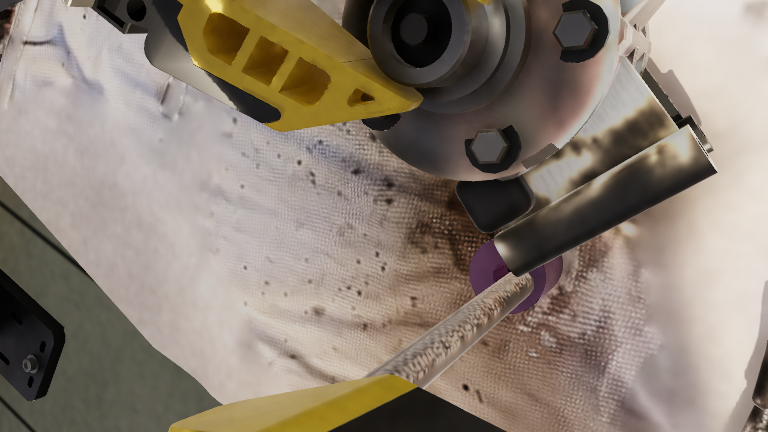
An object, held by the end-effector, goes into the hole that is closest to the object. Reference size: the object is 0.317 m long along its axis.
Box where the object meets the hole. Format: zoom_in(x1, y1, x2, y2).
zoom_in(480, 200, 620, 340)
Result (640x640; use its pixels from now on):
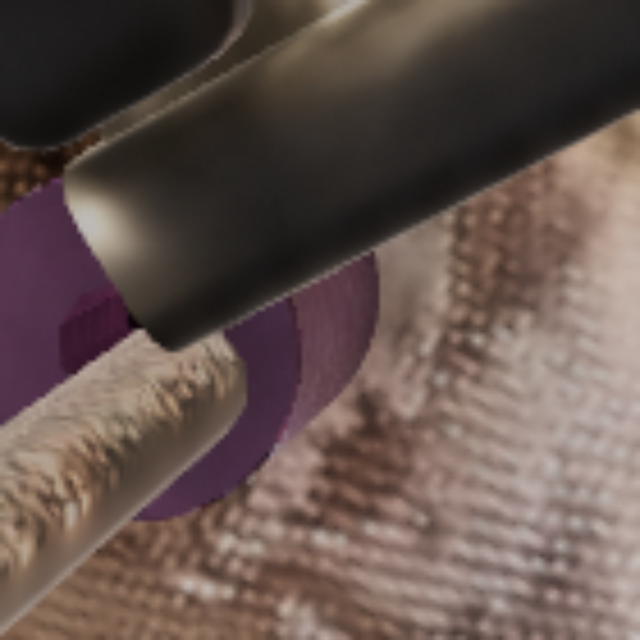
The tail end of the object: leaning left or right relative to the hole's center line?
Left
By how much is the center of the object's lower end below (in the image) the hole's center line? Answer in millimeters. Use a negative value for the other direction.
-2.5
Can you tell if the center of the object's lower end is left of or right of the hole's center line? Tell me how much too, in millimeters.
13.1 mm right
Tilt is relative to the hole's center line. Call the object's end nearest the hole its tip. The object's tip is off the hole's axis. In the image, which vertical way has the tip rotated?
Up
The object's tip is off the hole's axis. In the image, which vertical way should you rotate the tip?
Down
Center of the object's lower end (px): [187, 377]
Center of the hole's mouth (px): [119, 346]
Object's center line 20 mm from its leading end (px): [121, 430]
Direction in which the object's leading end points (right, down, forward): [0.47, -0.13, 0.87]
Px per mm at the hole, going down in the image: 9.8
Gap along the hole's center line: 25.4 mm
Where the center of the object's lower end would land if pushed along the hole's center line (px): [250, 331]
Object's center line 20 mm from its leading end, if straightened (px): [129, 419]
